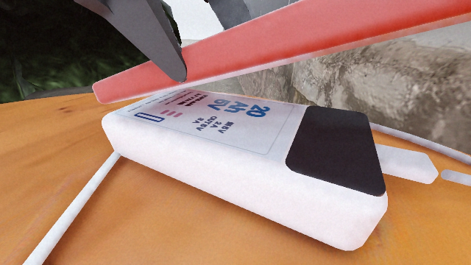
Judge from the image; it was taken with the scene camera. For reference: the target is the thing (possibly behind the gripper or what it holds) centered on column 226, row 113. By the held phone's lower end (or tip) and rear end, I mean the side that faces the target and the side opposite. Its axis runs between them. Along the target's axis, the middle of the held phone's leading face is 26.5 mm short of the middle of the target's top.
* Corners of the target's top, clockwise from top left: (98, 115), (175, 85), (367, 112), (392, 205)

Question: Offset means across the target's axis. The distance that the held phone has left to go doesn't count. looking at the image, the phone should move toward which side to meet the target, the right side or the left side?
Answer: the left side
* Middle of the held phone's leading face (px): (266, 67)
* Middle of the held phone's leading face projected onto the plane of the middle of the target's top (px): (264, 117)

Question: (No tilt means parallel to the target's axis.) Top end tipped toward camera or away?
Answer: away

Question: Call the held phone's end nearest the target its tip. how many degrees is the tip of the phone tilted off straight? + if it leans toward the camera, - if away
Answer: +14.2°

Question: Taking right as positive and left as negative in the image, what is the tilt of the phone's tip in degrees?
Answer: 10.6°

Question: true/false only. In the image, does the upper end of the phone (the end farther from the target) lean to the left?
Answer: true

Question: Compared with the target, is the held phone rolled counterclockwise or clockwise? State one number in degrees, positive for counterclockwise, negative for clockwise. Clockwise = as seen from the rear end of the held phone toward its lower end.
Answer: +1.5

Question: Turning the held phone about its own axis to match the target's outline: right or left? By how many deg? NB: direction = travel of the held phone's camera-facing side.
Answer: 1.5 deg left
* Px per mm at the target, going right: 1.7
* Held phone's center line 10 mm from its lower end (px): (263, 44)

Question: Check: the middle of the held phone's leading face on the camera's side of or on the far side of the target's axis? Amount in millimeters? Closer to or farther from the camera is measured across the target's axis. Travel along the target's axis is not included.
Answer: 6.1 mm to the camera's side

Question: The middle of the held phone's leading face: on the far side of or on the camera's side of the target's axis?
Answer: Camera's side

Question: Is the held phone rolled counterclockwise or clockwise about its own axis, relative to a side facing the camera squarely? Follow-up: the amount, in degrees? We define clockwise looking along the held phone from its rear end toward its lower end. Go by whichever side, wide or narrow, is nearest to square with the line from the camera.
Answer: 17.7 deg clockwise
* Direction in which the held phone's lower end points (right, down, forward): [0.21, 0.94, 0.29]
